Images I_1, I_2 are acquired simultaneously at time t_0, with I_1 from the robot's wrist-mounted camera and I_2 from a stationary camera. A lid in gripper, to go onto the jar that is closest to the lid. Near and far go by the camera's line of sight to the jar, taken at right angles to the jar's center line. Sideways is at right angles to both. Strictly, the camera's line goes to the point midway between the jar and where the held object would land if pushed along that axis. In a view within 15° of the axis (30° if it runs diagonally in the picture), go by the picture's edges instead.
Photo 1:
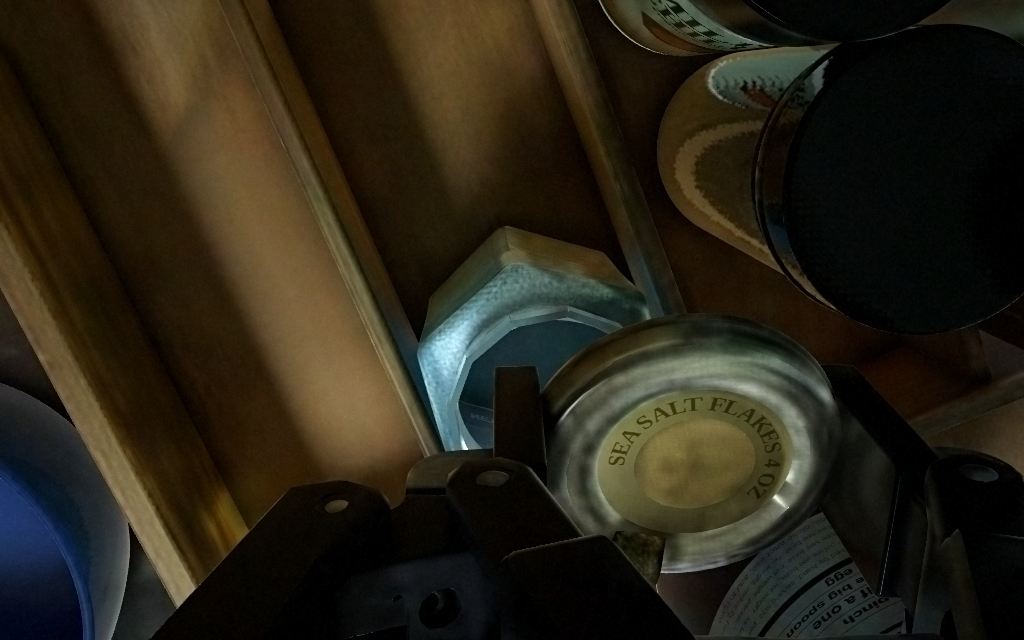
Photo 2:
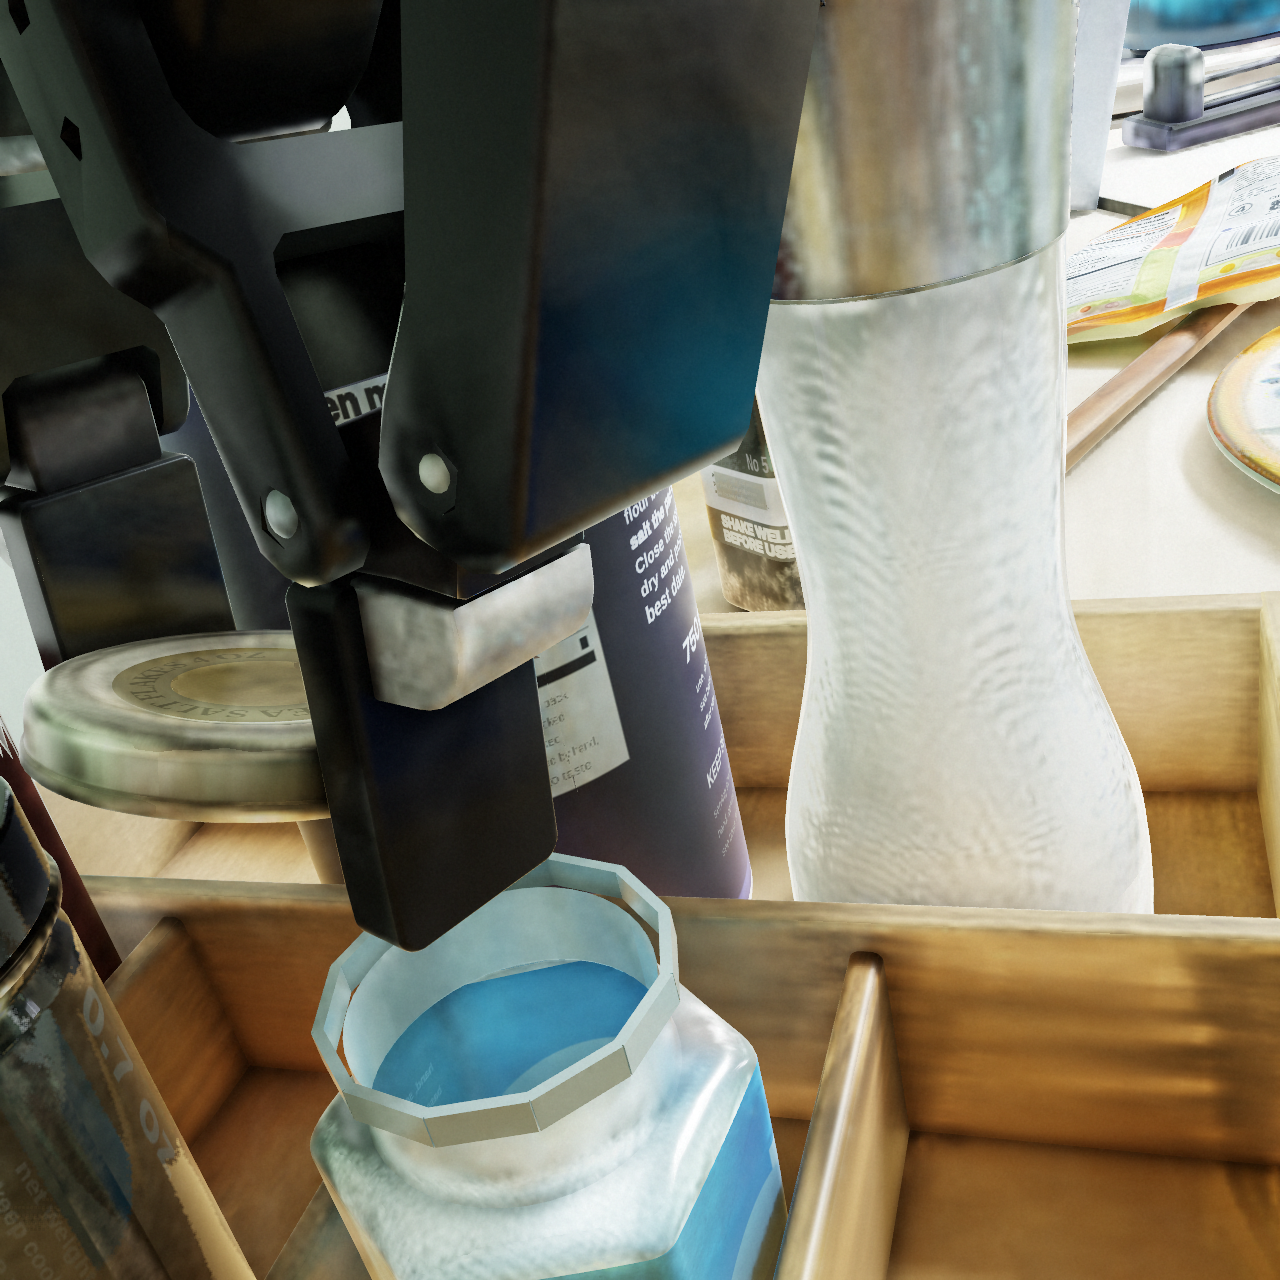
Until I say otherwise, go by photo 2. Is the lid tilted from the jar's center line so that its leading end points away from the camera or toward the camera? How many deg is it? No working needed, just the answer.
9.3° toward

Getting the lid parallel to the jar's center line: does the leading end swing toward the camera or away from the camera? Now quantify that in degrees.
9.3° away

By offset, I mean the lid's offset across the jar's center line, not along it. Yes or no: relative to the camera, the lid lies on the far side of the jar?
Yes

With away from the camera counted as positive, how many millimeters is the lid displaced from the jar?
10.7 mm

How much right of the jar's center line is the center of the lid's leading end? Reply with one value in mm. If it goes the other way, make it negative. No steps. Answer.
-14.0
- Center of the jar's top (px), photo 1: (557, 418)
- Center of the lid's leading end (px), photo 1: (679, 439)
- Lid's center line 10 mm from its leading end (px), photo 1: (691, 483)
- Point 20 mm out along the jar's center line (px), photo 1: (570, 455)
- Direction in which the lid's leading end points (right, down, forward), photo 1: [-0.03, -0.57, 0.82]
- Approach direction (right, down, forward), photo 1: [-0.07, -0.23, 0.97]
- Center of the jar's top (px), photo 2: (494, 969)
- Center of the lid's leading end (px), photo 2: (274, 741)
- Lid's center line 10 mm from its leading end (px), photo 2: (273, 652)
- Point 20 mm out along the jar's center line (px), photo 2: (447, 830)
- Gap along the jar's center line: 31.9 mm
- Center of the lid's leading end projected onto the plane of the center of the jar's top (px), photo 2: (361, 963)
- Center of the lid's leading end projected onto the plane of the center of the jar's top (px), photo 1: (641, 382)

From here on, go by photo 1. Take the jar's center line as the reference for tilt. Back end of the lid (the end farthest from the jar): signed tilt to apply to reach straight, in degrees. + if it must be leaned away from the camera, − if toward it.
-18.4°

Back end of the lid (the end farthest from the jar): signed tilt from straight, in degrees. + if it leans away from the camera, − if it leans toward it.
18.4°
